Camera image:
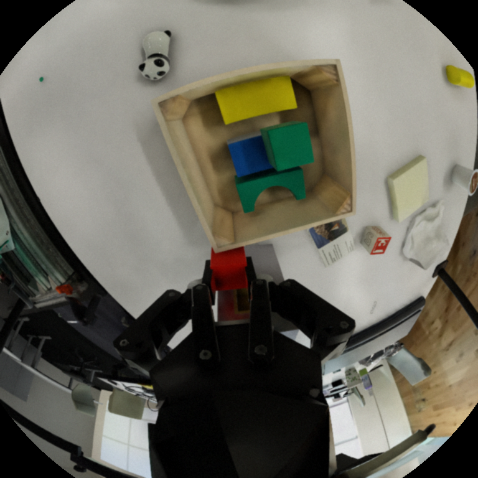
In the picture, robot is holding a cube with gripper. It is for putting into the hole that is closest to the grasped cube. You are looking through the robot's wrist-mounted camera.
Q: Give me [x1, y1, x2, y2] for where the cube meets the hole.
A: [180, 240, 290, 350]
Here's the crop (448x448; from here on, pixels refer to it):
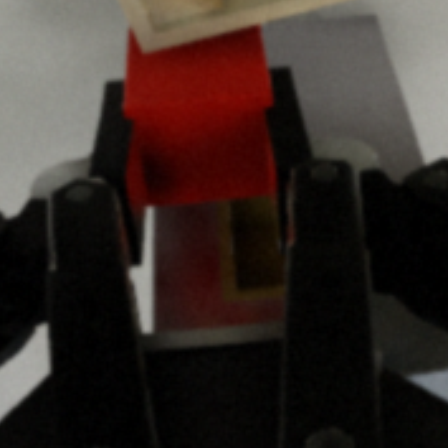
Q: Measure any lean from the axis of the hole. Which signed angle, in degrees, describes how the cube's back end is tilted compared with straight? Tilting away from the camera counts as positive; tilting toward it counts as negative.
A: +5°
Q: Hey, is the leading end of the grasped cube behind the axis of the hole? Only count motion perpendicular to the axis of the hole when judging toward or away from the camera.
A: yes
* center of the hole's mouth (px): [295, 228]
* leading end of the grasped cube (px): [205, 157]
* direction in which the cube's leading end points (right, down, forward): [0.05, 0.86, 0.51]
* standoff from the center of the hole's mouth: 13.9 mm
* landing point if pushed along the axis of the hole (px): [210, 196]
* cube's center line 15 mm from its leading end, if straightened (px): [200, 110]
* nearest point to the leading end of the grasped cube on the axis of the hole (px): [295, 189]
